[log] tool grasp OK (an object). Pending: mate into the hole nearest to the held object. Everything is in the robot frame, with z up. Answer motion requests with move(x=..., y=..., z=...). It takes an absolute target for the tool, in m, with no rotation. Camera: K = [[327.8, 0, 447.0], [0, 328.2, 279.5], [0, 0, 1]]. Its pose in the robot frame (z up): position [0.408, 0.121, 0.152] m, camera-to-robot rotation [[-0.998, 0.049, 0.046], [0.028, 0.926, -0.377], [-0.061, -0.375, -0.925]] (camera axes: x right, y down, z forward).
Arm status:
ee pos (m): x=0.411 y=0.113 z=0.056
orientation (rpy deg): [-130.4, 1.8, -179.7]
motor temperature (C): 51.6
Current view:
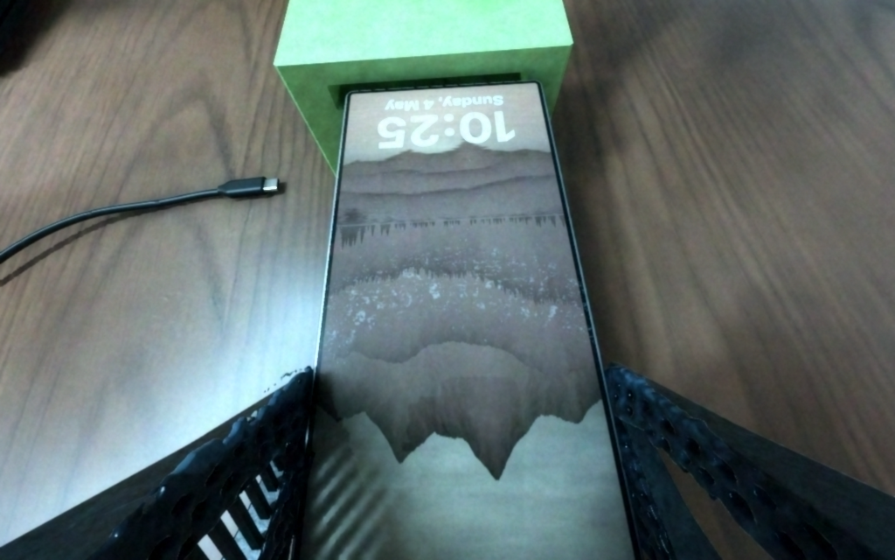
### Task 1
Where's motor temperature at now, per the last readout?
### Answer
51.6 C

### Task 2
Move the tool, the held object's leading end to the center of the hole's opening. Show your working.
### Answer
Now at x=0.411 y=0.113 z=0.056
Move by x=0.007 y=-0.003 z=-0.001
x: 0.411 + 0.007 = 0.418
y: 0.113 - 0.003 = 0.110
z: 0.056 - 0.001 = 0.055
Answer: move(x=0.418, y=0.110, z=0.055)
